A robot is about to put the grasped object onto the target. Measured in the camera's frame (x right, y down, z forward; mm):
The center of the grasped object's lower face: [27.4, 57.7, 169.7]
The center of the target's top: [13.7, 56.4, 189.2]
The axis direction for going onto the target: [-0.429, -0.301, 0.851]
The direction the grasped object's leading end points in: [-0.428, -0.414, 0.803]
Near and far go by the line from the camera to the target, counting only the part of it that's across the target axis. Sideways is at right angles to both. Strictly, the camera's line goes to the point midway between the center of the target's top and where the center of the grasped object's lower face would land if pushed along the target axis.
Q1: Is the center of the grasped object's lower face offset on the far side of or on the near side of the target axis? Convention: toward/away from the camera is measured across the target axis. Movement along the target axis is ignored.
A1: Near side

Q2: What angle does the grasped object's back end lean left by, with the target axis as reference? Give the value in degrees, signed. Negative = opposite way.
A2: 4

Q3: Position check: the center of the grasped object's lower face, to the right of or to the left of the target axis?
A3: Right

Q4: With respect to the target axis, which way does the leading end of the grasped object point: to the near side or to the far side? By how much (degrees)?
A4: Near side, 6°
